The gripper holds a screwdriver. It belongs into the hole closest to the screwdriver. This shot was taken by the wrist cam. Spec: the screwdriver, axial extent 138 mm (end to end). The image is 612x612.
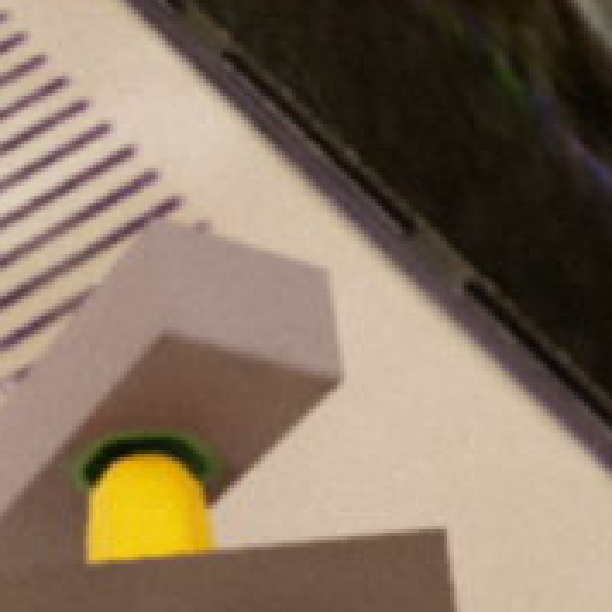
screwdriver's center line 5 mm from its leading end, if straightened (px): [147, 509]
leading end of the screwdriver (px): [145, 471]
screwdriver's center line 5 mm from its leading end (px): [147, 510]
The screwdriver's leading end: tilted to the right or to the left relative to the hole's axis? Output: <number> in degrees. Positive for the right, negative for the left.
0
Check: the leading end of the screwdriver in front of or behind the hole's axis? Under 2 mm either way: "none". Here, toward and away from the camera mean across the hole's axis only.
in front
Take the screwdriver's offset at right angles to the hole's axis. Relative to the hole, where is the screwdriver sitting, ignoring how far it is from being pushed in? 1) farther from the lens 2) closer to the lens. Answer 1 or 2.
2
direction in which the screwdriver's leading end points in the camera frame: [-0.06, -0.81, 0.58]
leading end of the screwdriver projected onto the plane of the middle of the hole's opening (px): [143, 452]
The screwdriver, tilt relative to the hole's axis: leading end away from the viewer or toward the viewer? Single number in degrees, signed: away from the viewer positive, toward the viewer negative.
-2
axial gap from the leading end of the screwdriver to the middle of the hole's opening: 2 mm
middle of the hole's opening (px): [145, 469]
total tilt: 2 degrees
